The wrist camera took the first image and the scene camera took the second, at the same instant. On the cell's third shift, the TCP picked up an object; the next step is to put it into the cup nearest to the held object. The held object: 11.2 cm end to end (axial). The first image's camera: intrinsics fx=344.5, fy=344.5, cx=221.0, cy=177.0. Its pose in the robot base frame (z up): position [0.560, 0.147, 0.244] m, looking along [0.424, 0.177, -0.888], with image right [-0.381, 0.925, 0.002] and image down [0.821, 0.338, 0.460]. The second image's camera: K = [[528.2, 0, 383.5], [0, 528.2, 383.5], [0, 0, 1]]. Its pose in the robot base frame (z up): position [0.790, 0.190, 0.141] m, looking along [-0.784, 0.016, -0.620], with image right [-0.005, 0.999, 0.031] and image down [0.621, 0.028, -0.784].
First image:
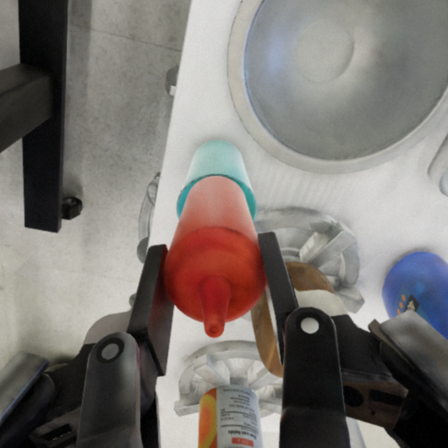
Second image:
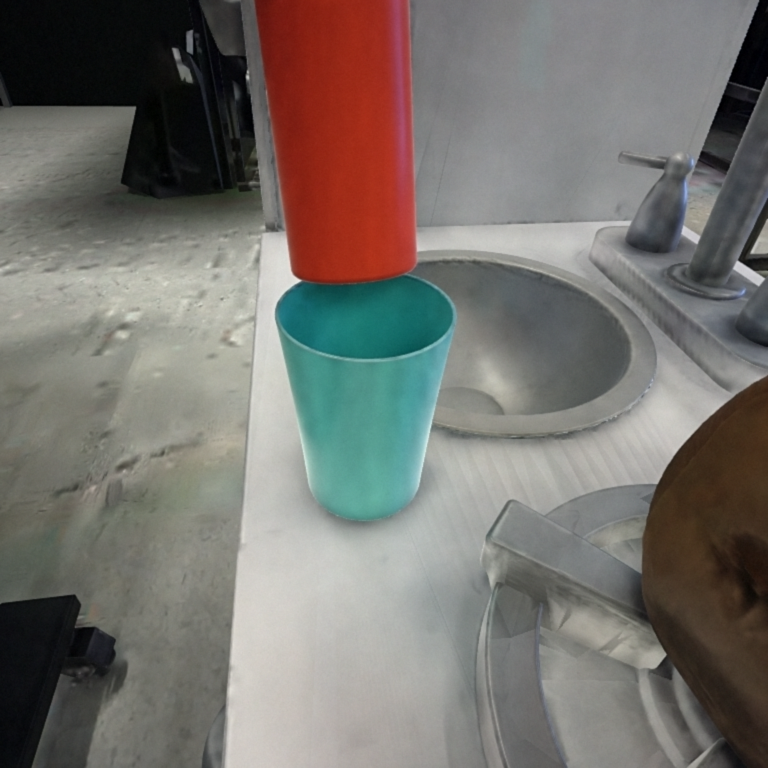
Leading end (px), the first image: (216, 204)
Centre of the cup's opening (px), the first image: (216, 210)
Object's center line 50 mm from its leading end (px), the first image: (215, 237)
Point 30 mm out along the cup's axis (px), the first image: (216, 241)
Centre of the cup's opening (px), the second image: (366, 308)
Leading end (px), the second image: (354, 270)
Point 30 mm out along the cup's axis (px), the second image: (367, 196)
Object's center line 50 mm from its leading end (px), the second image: (337, 58)
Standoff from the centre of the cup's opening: 7 mm
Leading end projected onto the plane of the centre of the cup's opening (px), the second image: (354, 293)
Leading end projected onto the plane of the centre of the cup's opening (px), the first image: (216, 197)
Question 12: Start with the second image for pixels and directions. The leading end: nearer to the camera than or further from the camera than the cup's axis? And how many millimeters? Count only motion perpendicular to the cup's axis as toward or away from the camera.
Further, 8 mm
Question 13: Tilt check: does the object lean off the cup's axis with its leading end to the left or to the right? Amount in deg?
Right, 4.7 deg
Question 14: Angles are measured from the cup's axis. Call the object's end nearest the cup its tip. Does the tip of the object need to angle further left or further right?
Further left
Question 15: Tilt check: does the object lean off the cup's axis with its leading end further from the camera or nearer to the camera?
Nearer
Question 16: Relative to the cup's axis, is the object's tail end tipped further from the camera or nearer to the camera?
Further
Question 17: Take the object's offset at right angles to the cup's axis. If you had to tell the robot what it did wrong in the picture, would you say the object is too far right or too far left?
I'd say it's too far left.
